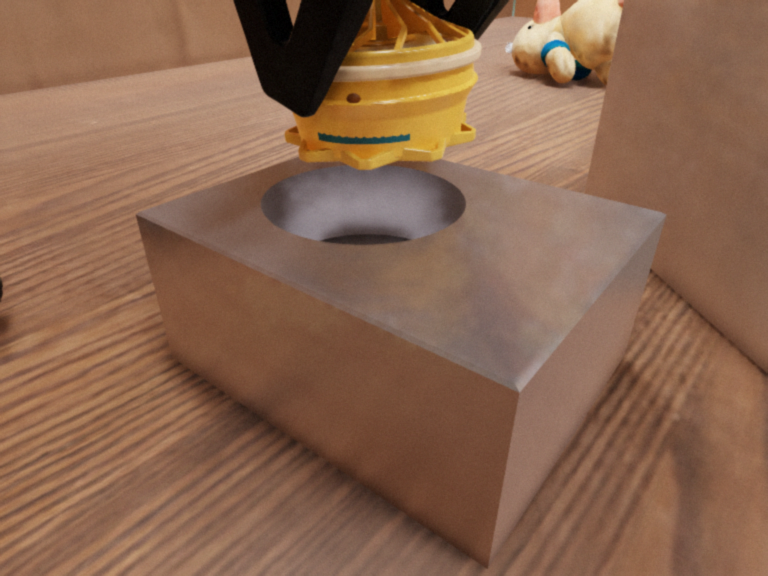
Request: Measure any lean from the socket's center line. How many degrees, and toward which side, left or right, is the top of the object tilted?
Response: 4 degrees, left

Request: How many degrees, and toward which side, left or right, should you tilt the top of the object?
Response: 4 degrees, right

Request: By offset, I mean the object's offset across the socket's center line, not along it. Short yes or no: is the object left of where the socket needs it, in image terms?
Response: No

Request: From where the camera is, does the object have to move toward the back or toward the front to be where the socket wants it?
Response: front
